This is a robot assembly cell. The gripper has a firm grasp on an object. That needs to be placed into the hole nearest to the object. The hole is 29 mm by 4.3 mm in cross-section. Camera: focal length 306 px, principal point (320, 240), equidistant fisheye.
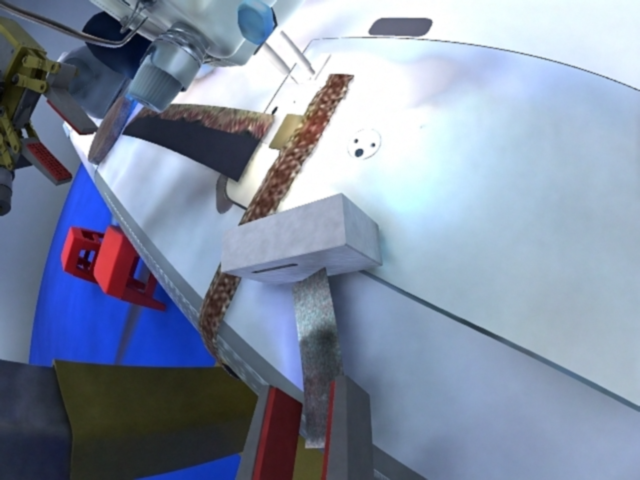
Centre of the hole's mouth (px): (273, 268)
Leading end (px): (307, 277)
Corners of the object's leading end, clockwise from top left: (291, 285), (323, 267), (325, 267), (293, 286)
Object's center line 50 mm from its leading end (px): (317, 374)
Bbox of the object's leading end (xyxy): [291, 267, 325, 286]
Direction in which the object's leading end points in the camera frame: [-0.11, -0.83, 0.54]
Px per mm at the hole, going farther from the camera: 0.5
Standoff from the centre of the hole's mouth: 4 mm
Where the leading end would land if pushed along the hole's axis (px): (307, 269)

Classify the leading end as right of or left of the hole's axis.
Right

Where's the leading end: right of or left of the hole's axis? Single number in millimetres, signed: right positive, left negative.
17

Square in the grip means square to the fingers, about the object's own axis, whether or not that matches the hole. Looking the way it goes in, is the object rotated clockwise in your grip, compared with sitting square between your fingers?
No

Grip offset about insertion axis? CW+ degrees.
-16°

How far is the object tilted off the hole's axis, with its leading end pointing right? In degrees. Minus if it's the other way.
-2

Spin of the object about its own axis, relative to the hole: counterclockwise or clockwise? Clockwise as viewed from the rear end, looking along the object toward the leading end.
Counterclockwise

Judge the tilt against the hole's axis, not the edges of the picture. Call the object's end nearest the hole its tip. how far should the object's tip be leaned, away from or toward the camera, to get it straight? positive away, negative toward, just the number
-14°

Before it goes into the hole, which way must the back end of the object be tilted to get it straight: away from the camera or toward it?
The back end must be tilted 14° away from the camera.

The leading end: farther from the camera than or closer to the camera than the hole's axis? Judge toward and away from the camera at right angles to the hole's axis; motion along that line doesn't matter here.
Farther

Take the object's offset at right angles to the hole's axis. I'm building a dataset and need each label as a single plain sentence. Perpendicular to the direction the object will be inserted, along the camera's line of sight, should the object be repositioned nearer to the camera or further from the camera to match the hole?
It should be repositioned nearer to the camera.
